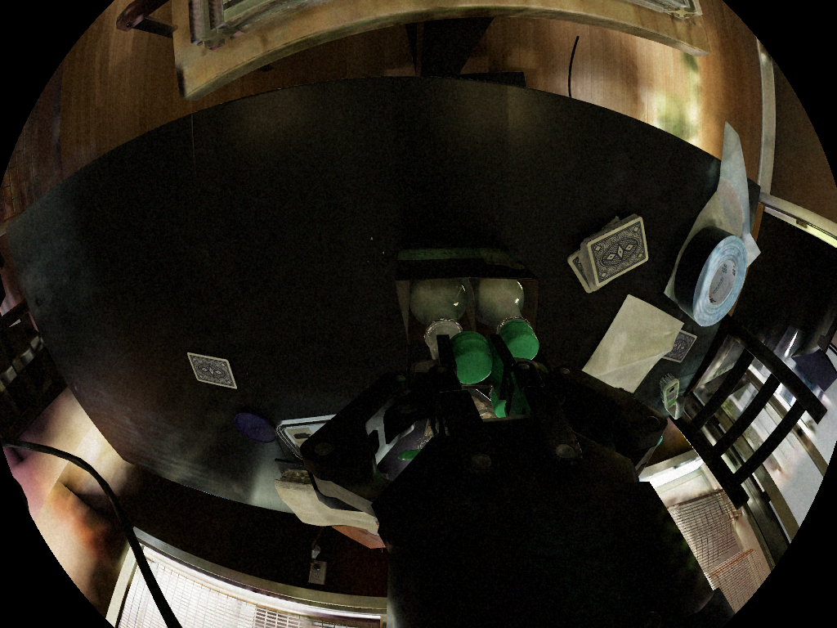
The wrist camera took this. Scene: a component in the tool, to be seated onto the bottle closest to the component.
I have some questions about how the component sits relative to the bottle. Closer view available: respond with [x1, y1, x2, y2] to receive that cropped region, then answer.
[400, 250, 520, 370]
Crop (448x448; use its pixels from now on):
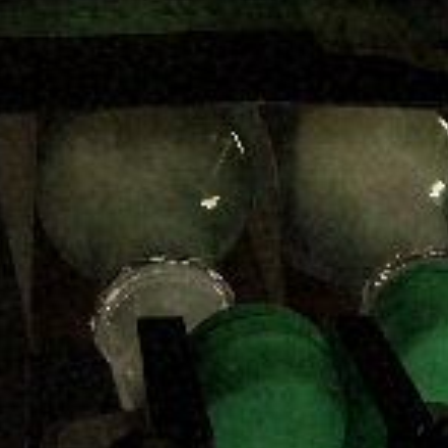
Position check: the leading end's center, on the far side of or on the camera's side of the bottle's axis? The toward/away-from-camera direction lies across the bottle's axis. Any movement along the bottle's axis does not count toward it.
Camera's side
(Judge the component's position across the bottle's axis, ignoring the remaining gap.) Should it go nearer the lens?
No
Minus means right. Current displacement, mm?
-13 mm
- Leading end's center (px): x=250, y=368
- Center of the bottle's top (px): x=173, y=377
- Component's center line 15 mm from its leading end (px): x=264, y=428
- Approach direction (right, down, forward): [-0.01, -0.50, 0.86]
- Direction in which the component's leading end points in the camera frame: [-0.02, -0.50, 0.87]
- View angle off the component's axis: 38°
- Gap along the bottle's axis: 10 mm
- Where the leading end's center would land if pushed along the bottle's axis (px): x=241, y=331
